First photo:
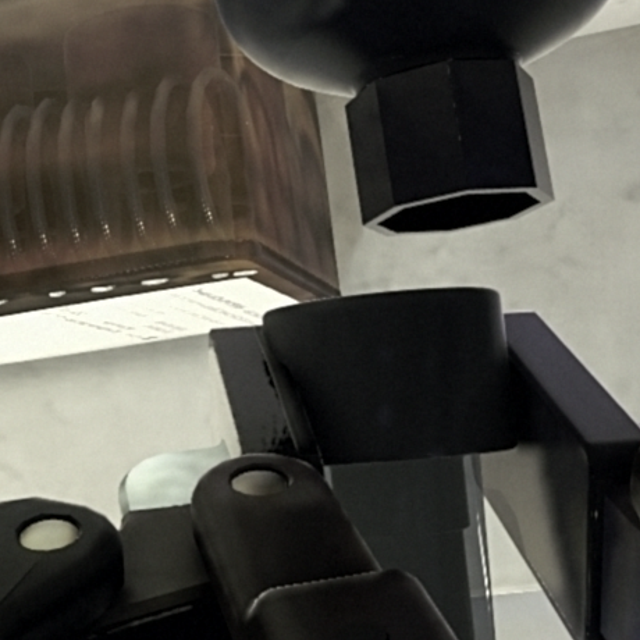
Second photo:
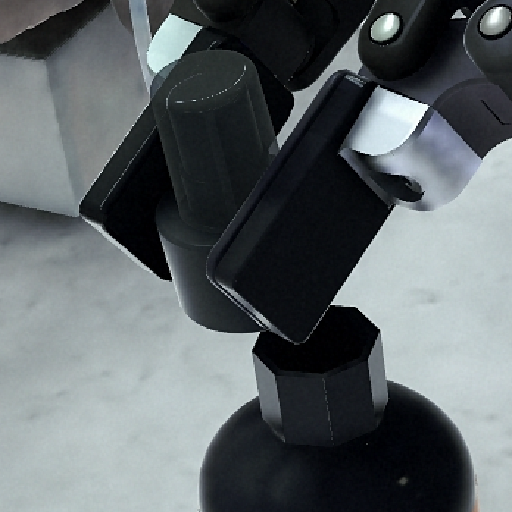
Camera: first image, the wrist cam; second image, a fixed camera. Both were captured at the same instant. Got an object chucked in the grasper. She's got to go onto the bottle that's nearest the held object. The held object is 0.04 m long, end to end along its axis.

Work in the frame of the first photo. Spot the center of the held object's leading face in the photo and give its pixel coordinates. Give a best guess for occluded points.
(379, 301)
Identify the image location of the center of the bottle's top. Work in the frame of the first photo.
(457, 213)
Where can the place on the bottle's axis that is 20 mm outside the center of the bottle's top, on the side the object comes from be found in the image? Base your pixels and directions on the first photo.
(486, 394)
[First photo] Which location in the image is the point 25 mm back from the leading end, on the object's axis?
(403, 531)
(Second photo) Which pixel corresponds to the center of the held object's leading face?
(257, 284)
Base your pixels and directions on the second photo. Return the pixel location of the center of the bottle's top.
(315, 339)
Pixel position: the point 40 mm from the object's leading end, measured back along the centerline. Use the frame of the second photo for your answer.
(201, 76)
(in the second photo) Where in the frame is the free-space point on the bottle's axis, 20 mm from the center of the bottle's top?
(300, 237)
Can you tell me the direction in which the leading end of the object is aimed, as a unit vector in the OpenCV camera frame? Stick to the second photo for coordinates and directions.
[0.21, 0.78, 0.58]
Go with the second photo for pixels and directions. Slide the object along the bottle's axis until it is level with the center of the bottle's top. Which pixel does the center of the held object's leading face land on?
(264, 326)
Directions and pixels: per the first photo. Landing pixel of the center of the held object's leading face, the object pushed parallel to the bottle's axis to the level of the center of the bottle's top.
(368, 227)
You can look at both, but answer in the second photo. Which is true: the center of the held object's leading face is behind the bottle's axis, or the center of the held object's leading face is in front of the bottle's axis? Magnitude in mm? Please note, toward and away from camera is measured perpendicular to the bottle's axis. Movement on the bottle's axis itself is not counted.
behind, 5.8 mm
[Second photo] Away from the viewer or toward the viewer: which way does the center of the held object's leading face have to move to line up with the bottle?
toward
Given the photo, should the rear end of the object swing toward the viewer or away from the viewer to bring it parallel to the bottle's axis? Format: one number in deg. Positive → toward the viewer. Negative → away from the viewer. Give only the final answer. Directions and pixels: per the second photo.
-2
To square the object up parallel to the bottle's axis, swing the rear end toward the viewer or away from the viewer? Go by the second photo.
away
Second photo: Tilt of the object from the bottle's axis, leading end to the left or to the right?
right
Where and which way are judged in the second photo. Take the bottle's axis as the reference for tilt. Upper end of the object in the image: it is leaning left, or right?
left
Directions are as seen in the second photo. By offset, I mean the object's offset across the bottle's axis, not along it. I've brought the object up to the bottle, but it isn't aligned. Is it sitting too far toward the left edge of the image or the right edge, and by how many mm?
The left edge, 7.9 mm
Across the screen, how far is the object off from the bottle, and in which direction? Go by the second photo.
7.9 mm to the left
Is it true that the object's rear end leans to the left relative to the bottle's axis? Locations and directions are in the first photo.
yes
